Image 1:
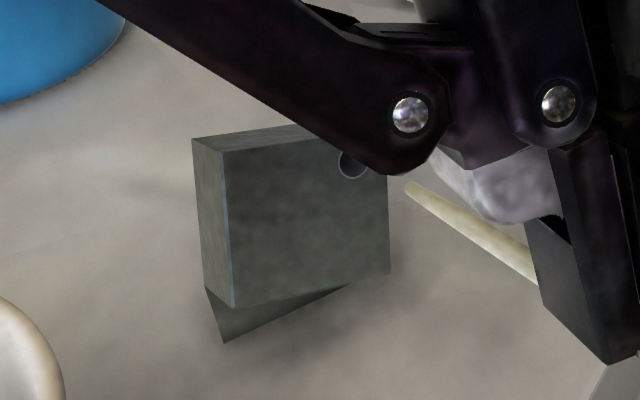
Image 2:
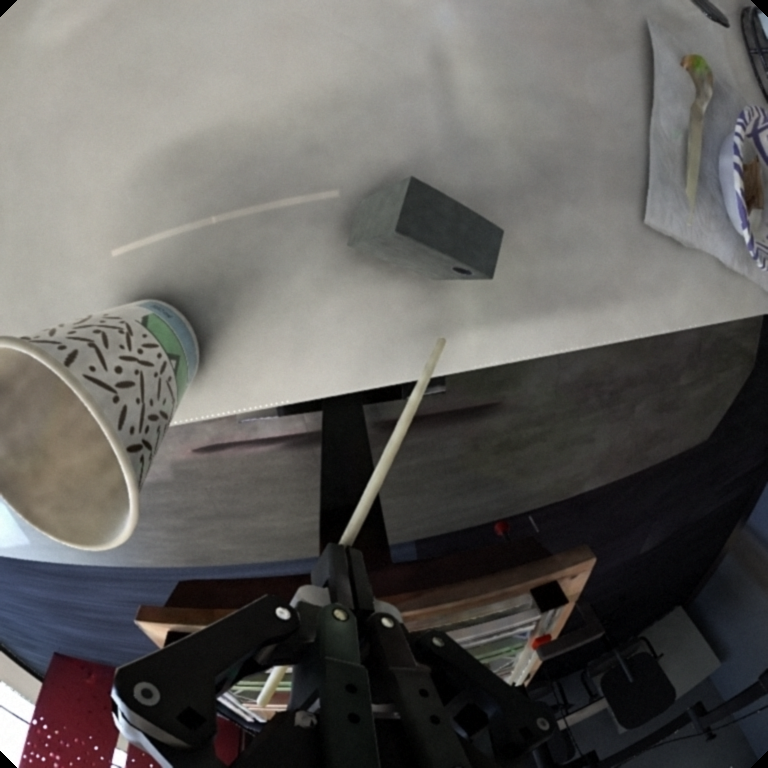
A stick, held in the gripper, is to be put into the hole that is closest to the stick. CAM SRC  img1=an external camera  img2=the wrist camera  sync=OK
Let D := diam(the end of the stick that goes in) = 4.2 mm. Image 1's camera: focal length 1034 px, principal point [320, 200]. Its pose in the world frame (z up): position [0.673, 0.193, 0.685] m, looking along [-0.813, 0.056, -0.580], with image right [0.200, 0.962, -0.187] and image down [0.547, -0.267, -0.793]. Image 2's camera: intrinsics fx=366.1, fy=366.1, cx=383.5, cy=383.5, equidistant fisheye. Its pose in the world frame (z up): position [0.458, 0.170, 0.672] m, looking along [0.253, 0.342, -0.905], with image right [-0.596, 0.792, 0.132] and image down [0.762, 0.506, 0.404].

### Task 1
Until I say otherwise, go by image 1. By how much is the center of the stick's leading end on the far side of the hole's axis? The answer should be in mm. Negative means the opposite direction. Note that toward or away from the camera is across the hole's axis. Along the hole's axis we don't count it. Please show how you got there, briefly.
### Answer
Image 1: leading end at [410, 187], hole at [353, 161]
Image 2: leading end at [442, 338], hole at [462, 271]
Let g be the gap along the axis, d the offset away from image 1's camera, and s the offset downward in image 1
s ≈ 1.2 mm
In image 1 it looks 15.4 mm out along the axis: 0.49 g + 0.87 d = 15.4
In image 2 it looks 28.6 mm out along the axis: 0.97 g + 0.23 d + 0.11 s = 28.6
Solving: g = 29.0 mm, d = 1.4 mm
=> 1.4
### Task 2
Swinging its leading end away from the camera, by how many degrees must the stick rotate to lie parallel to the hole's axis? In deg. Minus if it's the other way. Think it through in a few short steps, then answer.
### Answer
Leading end at [410, 187]
50 mm back along its center line: [485, 236]
If it were straight, that would be at [533, 236]
The difference has a component of 40.3 px nearer to the camera
At about 3.87 px/mm, that's 40.3 / 3.87 = 10.4 mm
Its rear end leans asin(10.4 / 50) = 12° that way, so its leading end points further from the camera
=> -12
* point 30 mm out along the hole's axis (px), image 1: [409, 182]
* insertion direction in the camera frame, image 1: [-0.43, -0.21, 0.88]
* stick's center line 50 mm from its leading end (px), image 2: [390, 450]
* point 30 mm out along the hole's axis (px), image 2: [443, 340]
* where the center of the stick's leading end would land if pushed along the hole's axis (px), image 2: [460, 271]
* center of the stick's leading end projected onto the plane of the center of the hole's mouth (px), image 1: [355, 166]
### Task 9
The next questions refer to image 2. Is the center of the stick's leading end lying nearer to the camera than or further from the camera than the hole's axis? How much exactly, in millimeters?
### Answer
further, 1.6 mm
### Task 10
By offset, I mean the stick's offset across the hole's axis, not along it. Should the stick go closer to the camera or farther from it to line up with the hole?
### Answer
Closer
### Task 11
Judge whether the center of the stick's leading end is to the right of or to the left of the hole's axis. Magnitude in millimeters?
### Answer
left, 0.6 mm
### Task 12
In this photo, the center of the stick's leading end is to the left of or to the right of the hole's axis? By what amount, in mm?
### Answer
left, 0.6 mm
